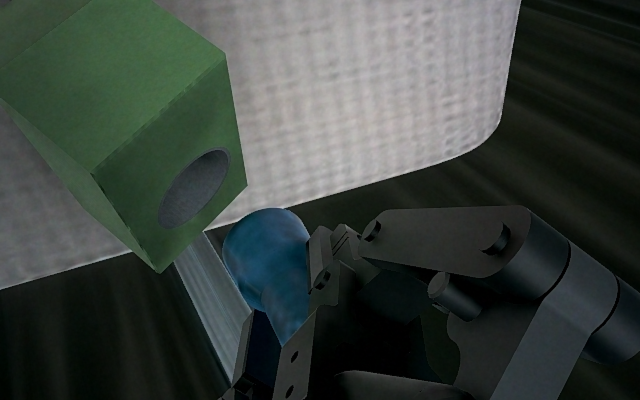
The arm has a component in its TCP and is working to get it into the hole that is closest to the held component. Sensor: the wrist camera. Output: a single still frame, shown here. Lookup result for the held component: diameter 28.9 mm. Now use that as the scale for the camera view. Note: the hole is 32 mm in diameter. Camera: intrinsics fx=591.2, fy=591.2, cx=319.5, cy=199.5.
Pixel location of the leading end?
(264, 244)
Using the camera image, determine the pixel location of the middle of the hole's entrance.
(195, 188)
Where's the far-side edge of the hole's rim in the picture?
(209, 199)
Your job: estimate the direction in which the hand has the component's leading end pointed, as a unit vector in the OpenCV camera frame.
[-0.38, -0.52, 0.76]
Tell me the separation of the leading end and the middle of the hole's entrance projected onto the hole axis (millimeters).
32 mm
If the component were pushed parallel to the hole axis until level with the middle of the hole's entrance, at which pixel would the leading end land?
(195, 188)
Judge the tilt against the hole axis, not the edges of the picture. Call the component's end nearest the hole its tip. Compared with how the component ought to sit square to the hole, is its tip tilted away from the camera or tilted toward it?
Away from the camera
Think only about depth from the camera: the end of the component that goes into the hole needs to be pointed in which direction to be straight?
Toward the camera
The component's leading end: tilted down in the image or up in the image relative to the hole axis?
Up
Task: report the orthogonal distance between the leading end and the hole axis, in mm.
0 mm
